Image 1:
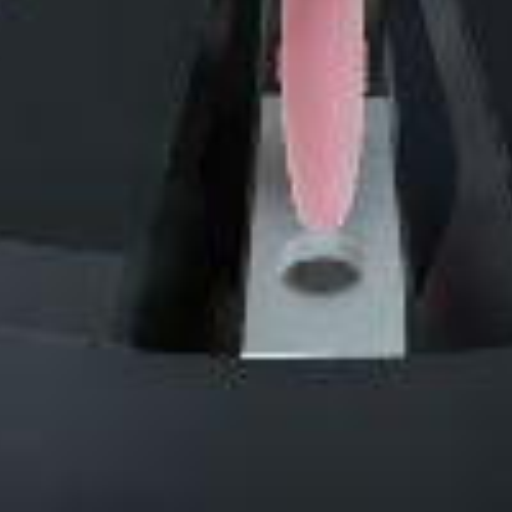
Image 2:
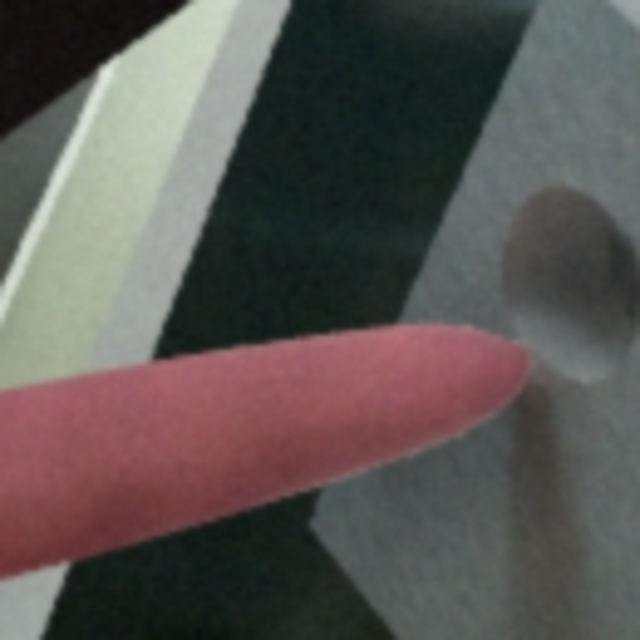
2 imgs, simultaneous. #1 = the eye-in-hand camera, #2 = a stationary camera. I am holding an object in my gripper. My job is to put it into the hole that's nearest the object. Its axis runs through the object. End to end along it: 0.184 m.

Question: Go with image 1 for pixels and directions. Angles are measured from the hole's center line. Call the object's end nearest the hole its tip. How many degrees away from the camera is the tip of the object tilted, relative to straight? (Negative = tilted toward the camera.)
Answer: -3°
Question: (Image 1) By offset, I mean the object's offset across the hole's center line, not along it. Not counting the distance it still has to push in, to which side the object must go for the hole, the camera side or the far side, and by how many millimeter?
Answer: To the camera side, 7.0 mm.
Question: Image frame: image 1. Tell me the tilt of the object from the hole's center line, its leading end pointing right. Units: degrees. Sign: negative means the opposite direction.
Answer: 0
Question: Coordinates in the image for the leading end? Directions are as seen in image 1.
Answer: x=323, y=226
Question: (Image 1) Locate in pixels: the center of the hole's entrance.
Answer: x=321, y=263
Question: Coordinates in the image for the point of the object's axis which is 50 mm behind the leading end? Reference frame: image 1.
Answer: x=322, y=57
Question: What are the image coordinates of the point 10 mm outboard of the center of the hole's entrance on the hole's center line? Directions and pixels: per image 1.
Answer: x=321, y=239
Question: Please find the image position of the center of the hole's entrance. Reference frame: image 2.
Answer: x=570, y=284
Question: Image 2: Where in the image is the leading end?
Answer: x=520, y=360
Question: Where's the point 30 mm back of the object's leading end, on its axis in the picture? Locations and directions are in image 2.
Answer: x=180, y=443
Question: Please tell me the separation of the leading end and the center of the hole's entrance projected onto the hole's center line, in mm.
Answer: 1.4 mm
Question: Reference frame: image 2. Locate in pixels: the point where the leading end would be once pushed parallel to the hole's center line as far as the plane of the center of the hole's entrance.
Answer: x=534, y=358
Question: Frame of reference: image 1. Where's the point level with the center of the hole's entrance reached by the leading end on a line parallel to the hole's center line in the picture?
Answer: x=323, y=230
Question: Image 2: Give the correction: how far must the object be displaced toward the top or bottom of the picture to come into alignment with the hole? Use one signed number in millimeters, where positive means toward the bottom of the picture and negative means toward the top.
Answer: -4.8 mm
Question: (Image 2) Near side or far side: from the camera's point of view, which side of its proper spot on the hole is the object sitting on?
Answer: Far side
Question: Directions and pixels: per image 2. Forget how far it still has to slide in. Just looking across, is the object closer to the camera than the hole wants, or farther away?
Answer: farther away
